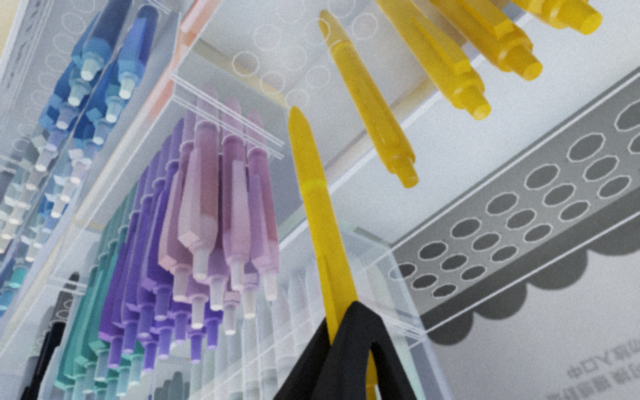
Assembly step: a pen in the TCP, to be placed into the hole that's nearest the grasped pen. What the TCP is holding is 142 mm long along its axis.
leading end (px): (294, 107)
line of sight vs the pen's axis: 43.6 degrees
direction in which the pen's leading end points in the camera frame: [-0.21, -0.82, 0.54]
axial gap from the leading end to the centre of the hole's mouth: 10.1 mm
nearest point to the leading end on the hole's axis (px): (299, 110)
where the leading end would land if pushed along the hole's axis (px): (291, 96)

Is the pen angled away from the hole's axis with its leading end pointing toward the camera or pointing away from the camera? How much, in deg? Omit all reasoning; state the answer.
10.3 degrees toward

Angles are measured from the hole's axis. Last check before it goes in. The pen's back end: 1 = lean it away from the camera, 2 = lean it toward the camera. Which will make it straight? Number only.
2

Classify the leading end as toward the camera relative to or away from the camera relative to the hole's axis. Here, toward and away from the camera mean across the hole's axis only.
toward

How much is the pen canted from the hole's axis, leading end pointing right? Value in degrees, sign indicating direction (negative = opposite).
-0.8

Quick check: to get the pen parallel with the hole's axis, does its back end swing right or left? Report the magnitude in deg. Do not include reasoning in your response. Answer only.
0.8 degrees left
